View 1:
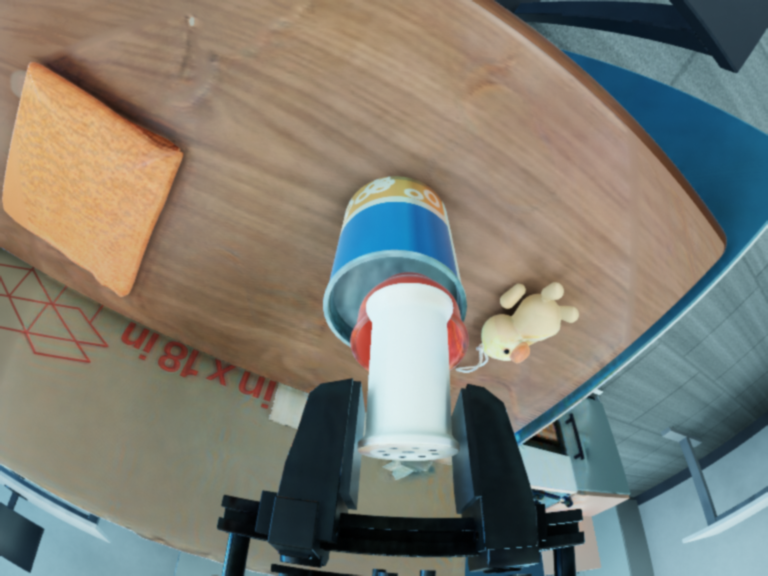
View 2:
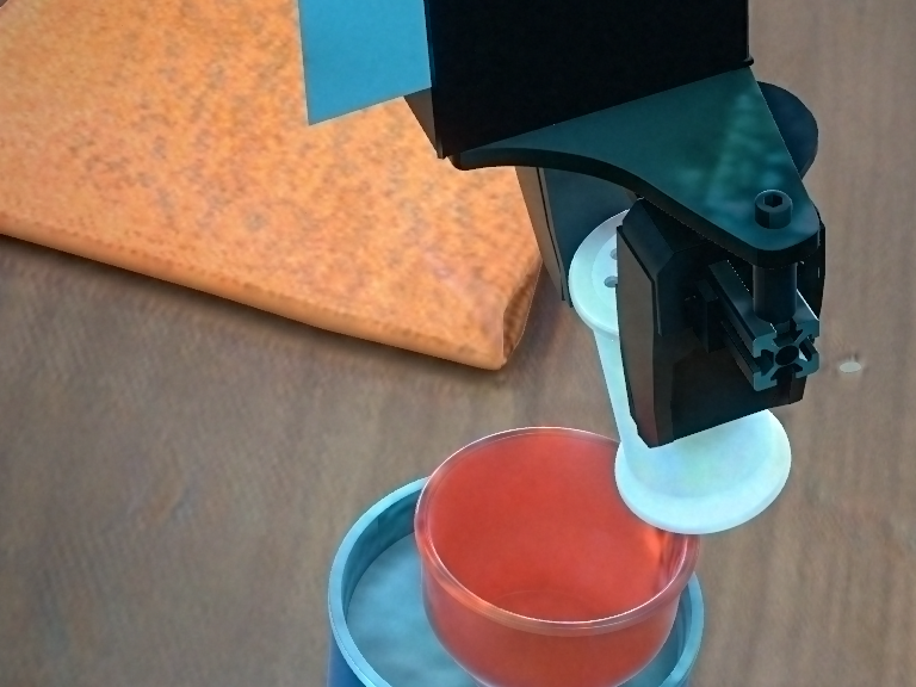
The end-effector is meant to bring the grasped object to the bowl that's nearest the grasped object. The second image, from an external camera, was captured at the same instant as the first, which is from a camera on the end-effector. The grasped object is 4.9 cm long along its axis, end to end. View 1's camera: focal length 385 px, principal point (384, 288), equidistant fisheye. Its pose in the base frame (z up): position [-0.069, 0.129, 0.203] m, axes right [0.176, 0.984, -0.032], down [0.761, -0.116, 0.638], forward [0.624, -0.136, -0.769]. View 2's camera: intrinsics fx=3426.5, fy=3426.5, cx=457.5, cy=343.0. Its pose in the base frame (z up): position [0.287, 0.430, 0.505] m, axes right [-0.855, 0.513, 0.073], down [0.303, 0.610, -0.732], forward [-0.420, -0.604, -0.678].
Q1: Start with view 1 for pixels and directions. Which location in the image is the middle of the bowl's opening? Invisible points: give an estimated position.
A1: (409, 347)
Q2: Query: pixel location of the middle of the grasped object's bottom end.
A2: (409, 307)
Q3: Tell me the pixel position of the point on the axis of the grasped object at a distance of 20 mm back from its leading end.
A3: (409, 361)
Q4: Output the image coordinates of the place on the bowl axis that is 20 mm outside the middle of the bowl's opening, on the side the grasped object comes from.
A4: (410, 389)
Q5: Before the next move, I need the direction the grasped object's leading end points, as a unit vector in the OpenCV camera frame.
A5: [0.04, -0.82, 0.56]
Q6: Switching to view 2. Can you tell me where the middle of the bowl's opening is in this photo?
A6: (558, 524)
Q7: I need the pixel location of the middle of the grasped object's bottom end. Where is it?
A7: (703, 465)
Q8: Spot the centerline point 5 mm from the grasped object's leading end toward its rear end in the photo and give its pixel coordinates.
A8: (699, 446)
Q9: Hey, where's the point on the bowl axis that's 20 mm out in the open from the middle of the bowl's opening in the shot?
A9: (569, 437)
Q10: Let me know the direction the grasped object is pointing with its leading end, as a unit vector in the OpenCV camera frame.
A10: [0.19, 0.66, 0.73]
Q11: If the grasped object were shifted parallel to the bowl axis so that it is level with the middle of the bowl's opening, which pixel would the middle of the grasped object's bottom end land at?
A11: (699, 486)
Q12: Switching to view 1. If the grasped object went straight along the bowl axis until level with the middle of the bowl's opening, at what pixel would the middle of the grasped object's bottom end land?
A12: (409, 297)
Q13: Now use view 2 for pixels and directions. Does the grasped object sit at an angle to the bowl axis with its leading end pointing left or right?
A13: Right
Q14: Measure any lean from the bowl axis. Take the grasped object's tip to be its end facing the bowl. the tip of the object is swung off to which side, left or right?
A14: right
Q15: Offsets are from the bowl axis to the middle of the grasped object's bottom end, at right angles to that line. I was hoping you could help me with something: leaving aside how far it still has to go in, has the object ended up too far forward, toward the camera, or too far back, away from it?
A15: back
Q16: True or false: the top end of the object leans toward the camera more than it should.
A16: True
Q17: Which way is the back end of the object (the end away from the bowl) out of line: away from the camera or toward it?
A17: Toward it
